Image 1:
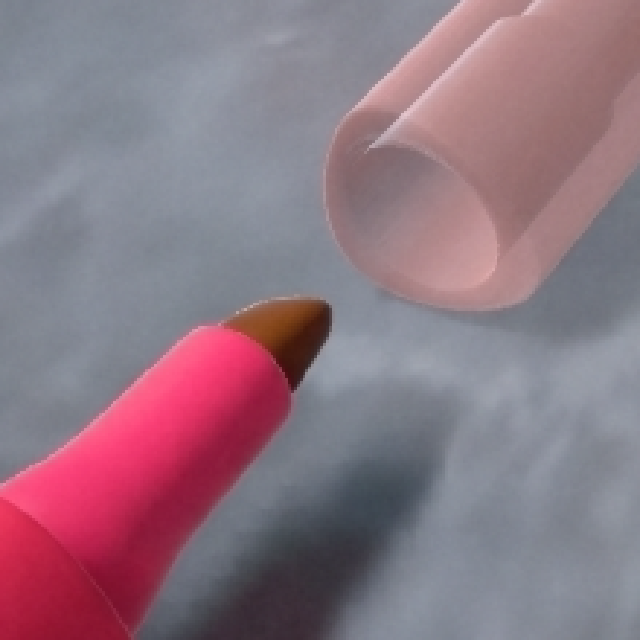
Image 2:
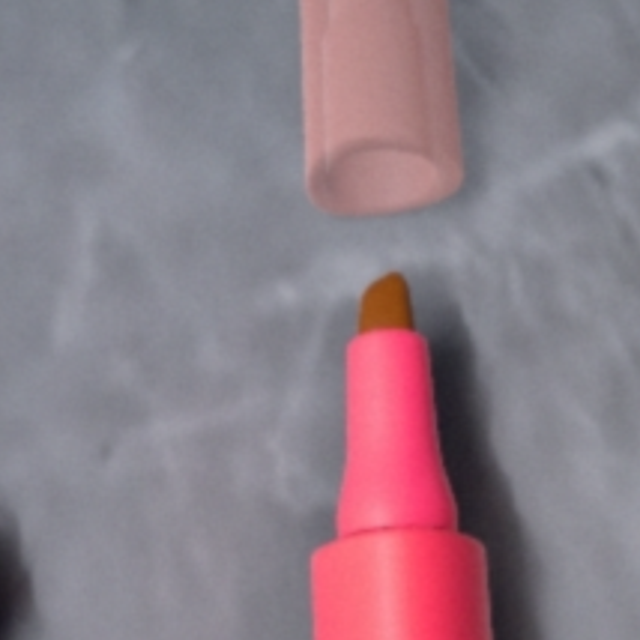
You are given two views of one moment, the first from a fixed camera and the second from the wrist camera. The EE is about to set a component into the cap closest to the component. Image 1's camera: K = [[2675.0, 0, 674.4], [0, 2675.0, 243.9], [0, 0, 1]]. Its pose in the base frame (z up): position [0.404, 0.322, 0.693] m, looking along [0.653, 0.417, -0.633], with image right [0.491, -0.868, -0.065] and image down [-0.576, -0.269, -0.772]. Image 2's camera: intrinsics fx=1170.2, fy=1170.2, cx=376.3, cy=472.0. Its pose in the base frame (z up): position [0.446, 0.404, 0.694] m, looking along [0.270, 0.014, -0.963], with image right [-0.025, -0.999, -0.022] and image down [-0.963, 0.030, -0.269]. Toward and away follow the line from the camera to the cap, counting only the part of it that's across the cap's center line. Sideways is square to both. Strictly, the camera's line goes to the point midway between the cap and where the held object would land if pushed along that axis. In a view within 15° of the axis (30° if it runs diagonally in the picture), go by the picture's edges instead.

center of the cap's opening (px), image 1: (420, 220)
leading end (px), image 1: (318, 300)
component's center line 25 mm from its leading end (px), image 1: (49, 586)
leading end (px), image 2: (387, 271)
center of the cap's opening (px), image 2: (381, 180)
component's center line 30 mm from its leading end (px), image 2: (406, 587)
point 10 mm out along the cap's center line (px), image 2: (386, 274)
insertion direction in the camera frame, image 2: [-0.05, -0.96, 0.26]
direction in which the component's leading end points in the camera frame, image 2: [-0.05, -0.96, 0.27]
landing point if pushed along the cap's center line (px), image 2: (381, 169)
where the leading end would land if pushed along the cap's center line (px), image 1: (416, 193)

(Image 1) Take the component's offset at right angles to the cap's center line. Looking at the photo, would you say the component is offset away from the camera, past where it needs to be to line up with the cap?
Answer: No

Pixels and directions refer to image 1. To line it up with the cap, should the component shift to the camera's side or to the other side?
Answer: the other side

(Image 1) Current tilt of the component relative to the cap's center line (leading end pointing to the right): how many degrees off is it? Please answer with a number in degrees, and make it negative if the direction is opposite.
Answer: 1

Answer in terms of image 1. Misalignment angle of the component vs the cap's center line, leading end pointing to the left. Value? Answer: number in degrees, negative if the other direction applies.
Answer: -1

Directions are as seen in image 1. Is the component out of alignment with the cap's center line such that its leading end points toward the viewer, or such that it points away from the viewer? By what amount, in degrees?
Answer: 0°
